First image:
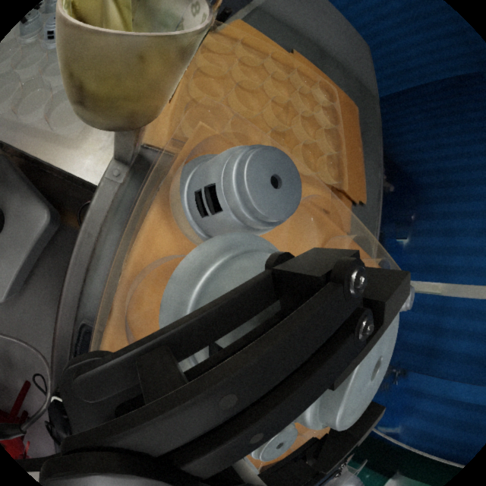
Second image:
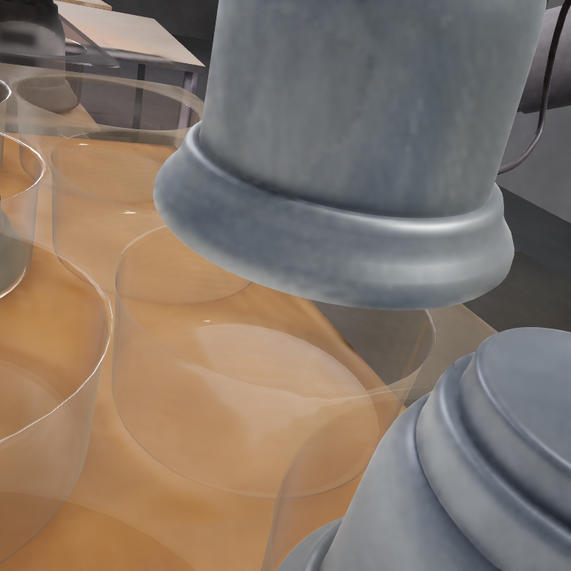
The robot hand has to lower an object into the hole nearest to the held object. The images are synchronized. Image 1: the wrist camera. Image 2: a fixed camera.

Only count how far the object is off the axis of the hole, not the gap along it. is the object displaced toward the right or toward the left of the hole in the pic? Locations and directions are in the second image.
toward the right
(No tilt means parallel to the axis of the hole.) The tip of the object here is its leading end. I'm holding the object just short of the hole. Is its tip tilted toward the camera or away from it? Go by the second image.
Away from the camera.
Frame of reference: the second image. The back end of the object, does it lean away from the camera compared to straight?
No
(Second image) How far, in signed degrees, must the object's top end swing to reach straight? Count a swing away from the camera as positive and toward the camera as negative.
+3°
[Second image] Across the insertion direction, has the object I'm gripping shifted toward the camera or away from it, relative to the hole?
It has shifted toward the camera.
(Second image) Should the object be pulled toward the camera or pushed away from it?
pushed
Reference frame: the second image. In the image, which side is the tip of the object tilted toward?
Right
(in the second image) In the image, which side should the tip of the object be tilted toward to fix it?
Left
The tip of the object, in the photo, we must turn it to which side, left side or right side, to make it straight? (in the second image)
left
